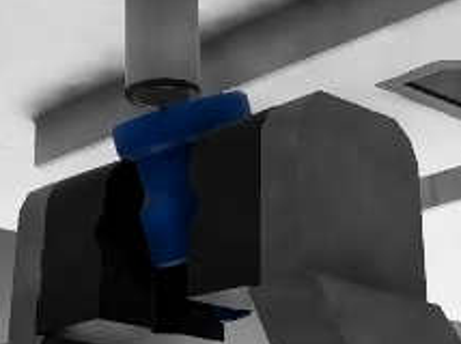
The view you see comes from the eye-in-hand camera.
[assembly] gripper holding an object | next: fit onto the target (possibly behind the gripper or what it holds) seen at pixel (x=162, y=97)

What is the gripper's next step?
Swing the object's rear end 15° left and 17° to the near side, pivoting on its leading end. Shift the object 2 mm left and 7 mm to the far side. Then guide it straight on.
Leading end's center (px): (178, 109)
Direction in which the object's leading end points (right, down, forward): [-0.28, -0.95, 0.13]
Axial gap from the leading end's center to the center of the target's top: 4 mm
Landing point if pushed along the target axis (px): (177, 73)
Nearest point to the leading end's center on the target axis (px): (163, 131)
